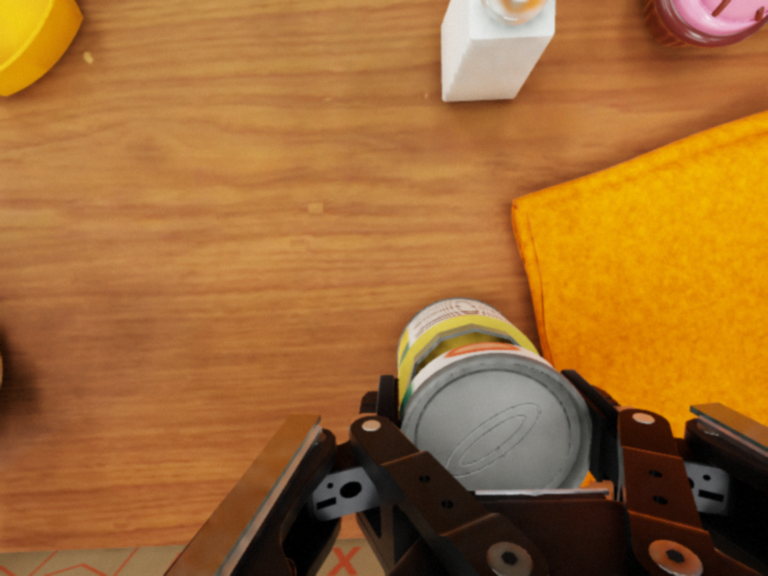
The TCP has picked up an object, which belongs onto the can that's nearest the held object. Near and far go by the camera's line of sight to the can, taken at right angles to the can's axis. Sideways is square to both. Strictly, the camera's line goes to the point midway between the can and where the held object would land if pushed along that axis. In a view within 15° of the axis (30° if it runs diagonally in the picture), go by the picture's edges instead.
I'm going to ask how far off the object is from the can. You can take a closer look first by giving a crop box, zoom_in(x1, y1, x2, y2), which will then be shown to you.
zoom_in(370, 240, 660, 530)
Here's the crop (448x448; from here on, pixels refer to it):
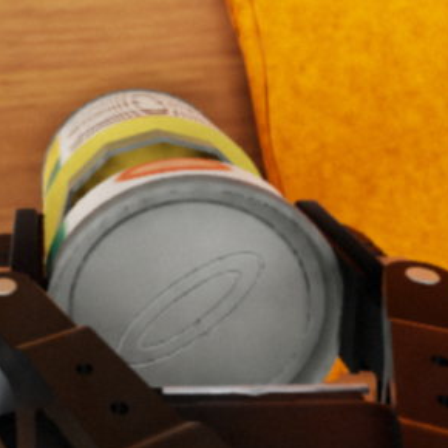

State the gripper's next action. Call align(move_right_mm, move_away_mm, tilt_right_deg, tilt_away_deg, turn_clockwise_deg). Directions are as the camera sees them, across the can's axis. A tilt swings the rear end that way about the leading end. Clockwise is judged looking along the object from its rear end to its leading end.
align(1.0, -2.1, 2, -4, 0)

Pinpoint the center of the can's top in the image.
(162, 240)

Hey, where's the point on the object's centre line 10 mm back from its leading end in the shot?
(188, 311)

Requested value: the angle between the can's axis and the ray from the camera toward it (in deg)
25

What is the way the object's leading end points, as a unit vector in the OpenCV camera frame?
[0.03, -0.22, 0.97]

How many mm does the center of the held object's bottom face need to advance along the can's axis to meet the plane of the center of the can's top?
21.2 mm

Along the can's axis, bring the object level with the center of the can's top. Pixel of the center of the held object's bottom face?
(162, 248)

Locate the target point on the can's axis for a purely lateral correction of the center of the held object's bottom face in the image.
(179, 276)
